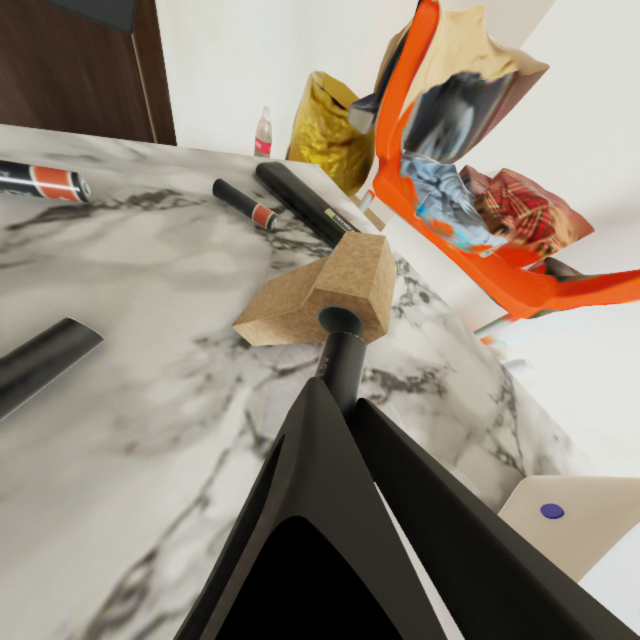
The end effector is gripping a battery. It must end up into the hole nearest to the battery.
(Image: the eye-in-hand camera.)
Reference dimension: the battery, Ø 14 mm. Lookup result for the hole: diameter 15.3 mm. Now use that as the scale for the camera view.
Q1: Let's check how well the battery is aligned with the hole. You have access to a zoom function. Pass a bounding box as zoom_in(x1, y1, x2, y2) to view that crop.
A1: zoom_in(300, 280, 440, 420)
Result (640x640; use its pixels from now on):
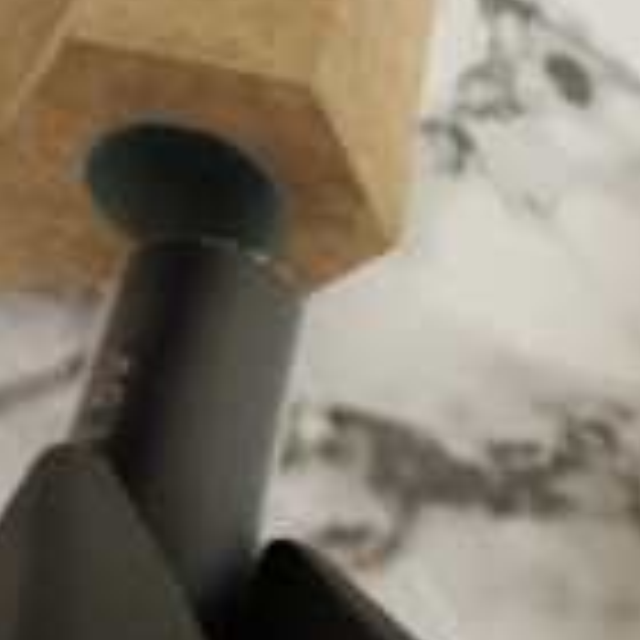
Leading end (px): (214, 284)
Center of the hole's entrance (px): (179, 197)
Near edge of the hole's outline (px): (199, 130)
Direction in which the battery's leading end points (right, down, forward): [0.31, -0.81, 0.50]
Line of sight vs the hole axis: 51°
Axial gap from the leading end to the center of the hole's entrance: 5.6 mm
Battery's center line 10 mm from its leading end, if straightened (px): (177, 402)
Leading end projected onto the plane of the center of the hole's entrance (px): (232, 226)
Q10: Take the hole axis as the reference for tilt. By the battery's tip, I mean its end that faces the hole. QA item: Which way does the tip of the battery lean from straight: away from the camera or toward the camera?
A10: The tip leans 8° toward the camera.
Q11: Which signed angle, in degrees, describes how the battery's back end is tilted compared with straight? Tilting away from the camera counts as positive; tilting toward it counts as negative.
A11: +8°
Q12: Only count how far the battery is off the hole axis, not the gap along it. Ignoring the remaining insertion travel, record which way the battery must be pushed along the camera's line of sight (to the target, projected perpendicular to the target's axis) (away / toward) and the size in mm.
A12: Toward, 1.4 mm
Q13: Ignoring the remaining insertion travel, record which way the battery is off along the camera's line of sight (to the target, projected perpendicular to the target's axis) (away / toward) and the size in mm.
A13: Away, 1.4 mm
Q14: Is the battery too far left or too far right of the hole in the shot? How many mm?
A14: Right, 4.5 mm
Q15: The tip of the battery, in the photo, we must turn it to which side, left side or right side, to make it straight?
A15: right
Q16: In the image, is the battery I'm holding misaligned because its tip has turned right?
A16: No
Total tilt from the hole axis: 8°
